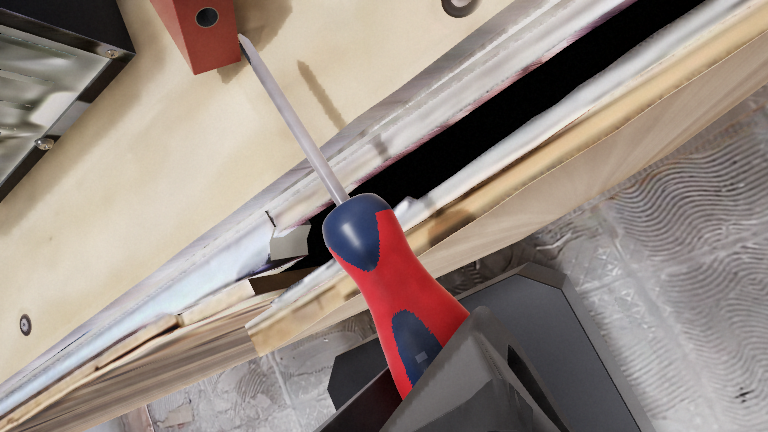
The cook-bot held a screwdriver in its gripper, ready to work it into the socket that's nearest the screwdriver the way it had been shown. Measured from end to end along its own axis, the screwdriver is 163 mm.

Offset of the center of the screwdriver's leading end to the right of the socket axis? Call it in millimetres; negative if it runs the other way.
6.0

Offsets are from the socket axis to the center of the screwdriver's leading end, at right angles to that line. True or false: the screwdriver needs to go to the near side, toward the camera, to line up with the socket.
False

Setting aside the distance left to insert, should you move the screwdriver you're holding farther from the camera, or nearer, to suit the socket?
Farther

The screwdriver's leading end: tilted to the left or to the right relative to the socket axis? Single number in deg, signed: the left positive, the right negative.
-1

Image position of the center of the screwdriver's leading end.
(238, 34)

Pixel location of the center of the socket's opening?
(207, 17)

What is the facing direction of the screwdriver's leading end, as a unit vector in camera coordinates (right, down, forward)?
[-0.53, -0.81, 0.25]

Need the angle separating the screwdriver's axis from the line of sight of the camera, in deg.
47°

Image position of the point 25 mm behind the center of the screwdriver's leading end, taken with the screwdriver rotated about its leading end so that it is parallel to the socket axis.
(273, 88)

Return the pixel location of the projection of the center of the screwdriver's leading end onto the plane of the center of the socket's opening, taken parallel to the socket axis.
(217, 1)
